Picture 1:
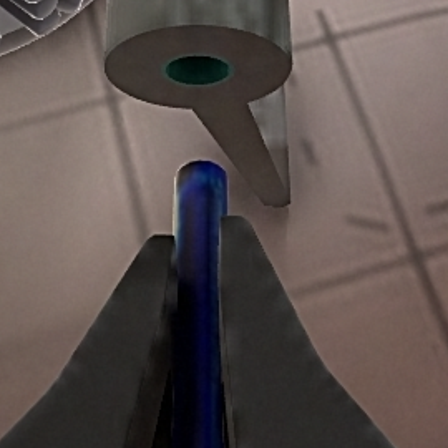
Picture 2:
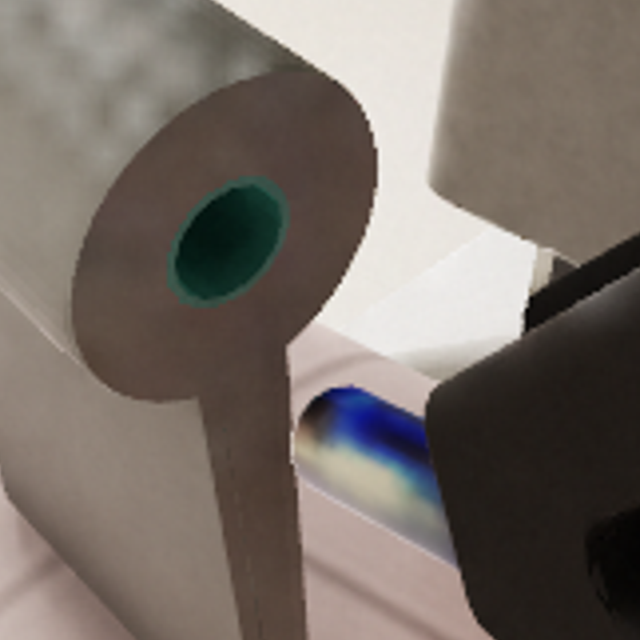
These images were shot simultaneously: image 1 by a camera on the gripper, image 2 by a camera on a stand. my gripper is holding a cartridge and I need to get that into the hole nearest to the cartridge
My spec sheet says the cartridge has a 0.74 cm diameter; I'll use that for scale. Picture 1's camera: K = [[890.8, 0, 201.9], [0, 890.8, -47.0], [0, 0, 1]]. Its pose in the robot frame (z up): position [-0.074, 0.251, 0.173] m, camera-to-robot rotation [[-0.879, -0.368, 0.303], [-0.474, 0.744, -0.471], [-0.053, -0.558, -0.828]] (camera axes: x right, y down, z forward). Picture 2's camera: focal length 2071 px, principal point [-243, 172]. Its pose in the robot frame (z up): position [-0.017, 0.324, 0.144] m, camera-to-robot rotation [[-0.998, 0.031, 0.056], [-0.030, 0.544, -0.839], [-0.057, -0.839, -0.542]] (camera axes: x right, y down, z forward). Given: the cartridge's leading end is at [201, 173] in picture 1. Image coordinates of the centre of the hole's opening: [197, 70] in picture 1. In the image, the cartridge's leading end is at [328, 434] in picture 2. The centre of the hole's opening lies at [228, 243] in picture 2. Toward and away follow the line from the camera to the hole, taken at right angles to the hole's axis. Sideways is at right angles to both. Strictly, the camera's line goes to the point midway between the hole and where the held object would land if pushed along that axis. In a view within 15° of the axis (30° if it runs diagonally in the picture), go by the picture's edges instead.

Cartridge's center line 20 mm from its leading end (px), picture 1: [200, 310]
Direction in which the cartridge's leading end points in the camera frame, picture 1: [0.00, -0.66, 0.75]
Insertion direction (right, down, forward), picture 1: [0.00, -0.83, 0.56]
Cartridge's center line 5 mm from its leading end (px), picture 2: [380, 461]
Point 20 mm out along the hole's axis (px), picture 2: [429, 402]
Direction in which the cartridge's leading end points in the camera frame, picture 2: [-0.43, -0.24, 0.87]
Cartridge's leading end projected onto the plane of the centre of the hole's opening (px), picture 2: [221, 342]
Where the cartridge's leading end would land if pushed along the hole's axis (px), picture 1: [201, 96]

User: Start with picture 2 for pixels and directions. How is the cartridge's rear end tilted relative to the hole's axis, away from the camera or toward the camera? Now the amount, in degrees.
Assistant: 10 deg toward

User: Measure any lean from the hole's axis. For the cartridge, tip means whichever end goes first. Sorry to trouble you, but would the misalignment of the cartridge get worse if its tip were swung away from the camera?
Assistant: Yes

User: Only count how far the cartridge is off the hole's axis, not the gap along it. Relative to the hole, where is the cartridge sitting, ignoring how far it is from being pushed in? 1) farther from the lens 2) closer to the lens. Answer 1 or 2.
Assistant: 1

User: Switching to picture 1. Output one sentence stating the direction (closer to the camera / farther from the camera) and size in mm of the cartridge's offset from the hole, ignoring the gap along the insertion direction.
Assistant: The cartridge is 8.6 mm farther from the camera.
